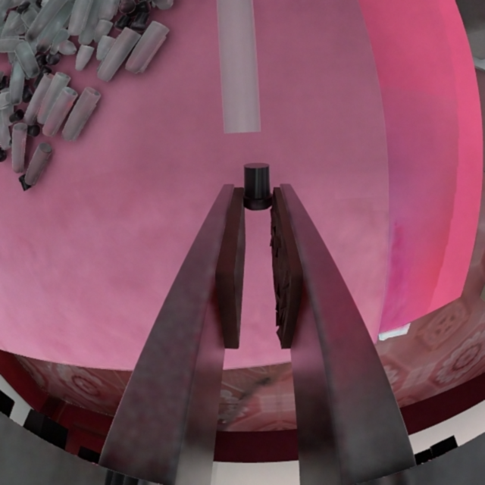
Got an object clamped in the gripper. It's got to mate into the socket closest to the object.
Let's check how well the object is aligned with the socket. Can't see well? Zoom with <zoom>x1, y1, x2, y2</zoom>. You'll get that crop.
<zoom>200, 110, 310, 220</zoom>
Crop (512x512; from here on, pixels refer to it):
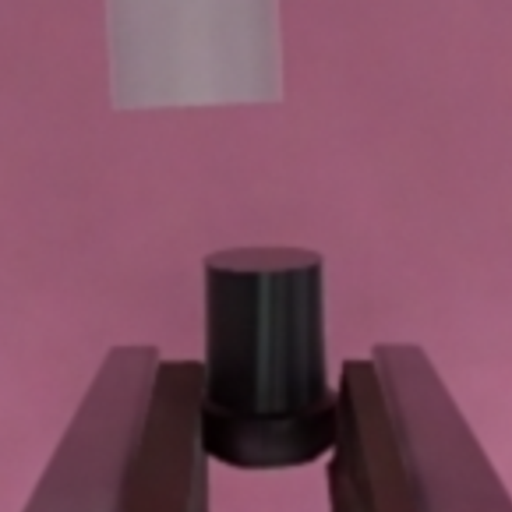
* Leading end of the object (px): (262, 258)
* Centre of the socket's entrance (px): (197, 104)
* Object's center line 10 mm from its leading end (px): (267, 419)
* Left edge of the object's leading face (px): (200, 260)
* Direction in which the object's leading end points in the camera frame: [-0.05, -0.87, -0.50]
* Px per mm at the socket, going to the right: 17.9
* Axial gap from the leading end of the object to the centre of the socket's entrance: 9.1 mm
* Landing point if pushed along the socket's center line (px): (255, 102)
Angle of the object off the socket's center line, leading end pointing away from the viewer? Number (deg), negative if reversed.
-3.7
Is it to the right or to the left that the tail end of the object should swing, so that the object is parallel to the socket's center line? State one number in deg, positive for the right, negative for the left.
+0.5
